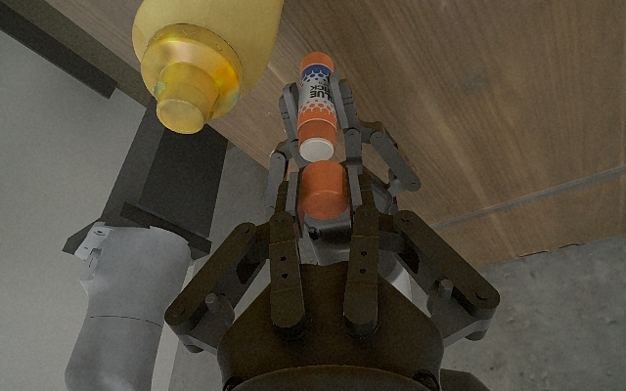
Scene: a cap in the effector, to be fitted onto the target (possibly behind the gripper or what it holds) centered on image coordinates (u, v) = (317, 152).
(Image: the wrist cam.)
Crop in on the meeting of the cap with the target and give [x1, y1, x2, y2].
[260, 120, 380, 240]
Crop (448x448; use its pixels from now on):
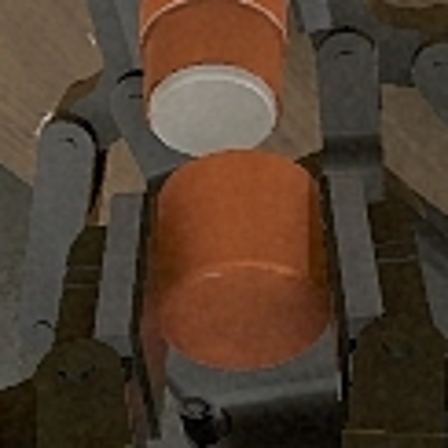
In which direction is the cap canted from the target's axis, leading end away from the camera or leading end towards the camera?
away
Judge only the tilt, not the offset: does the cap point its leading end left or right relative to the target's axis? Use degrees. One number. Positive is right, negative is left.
-0.3
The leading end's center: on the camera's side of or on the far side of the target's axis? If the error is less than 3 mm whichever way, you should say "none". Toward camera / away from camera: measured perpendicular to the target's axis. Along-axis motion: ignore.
none
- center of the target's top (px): (213, 120)
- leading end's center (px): (239, 206)
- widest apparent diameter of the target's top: 127 px
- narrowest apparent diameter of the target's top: 85 px
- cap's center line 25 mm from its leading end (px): (243, 325)
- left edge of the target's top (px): (149, 121)
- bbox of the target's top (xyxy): [150, 75, 277, 161]
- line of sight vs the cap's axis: 47.6°
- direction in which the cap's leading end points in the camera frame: [0.00, -0.78, 0.63]
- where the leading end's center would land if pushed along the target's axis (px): (237, 111)
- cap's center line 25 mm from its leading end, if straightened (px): (242, 331)
